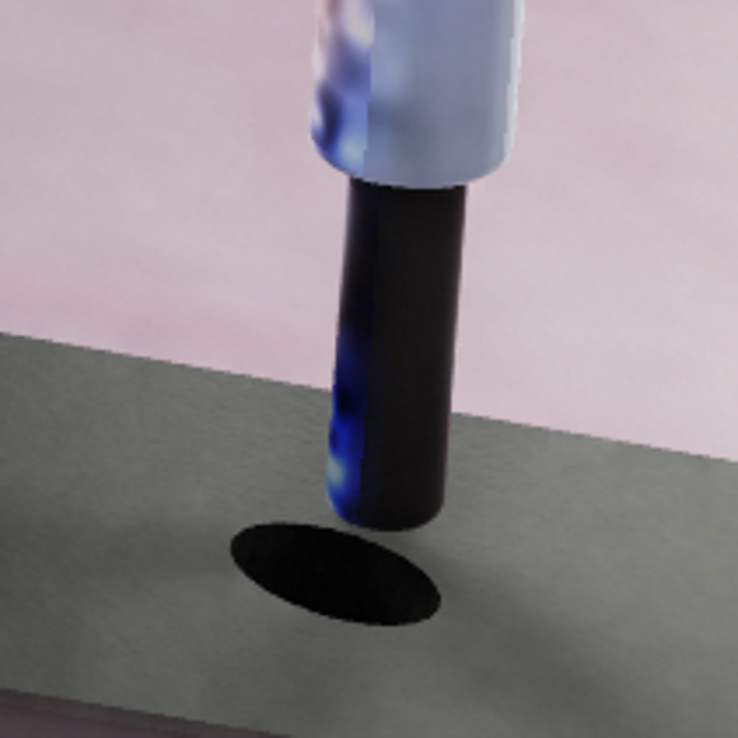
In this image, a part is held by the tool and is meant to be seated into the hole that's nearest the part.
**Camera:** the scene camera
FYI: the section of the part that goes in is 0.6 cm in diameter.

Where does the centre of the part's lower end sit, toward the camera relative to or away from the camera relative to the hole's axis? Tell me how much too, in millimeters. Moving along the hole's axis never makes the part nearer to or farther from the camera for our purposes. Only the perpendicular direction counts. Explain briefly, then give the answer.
Leading end at (383, 516), hole at (335, 573)
Gap along the axis ≈ 1.9 mm
Pushed straight in, it lands at (373, 549)
Its miss has a component of 34.7 px away from the camera
Scale that way ≈ 7.88 px/mm
Offset = 34.7 / 7.88 = 4.4 mm
Final answer: 4.4 mm away
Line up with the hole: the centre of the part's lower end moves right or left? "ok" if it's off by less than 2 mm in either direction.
ok
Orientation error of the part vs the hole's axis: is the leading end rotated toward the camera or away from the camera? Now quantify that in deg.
0 deg
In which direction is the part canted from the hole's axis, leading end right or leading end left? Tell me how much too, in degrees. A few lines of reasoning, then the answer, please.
Leading end at (383, 516)
20 mm back along its center line: (410, 142)
If it were straight, that would be at (490, 158)
The difference has a component of 81.6 px left
At about 20.27 px/mm, that's 81.6 / 20.27 = 4.0 mm
Its upper end leans asin(4.0 / 20) = 12° that way, so its leading end points right
Final answer: 12 deg right
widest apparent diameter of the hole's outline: 219 px
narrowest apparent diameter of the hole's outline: 86 px
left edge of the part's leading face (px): (323, 510)
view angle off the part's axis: 68 deg
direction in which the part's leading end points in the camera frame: [-0.07, 0.93, 0.37]
